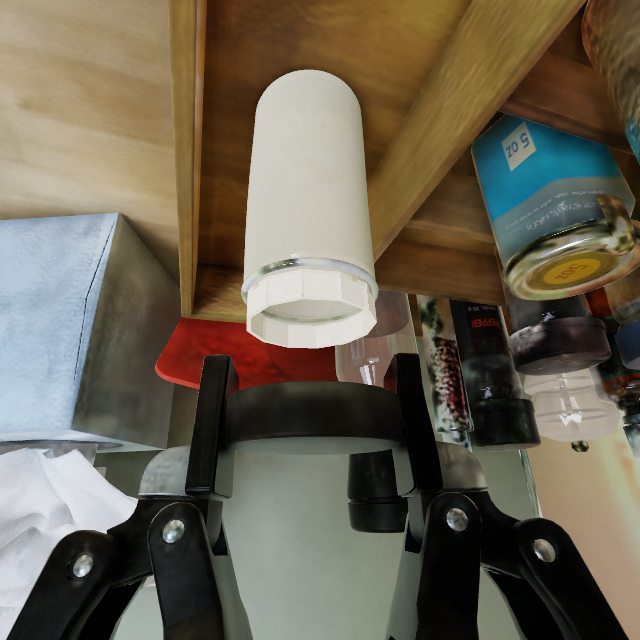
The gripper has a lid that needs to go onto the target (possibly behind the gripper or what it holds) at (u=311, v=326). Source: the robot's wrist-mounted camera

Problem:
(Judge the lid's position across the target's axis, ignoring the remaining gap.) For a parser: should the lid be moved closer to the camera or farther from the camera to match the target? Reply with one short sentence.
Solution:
It should be moved farther from the camera.

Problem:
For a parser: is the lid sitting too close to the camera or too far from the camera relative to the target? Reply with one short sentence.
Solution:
It is too close to the camera.
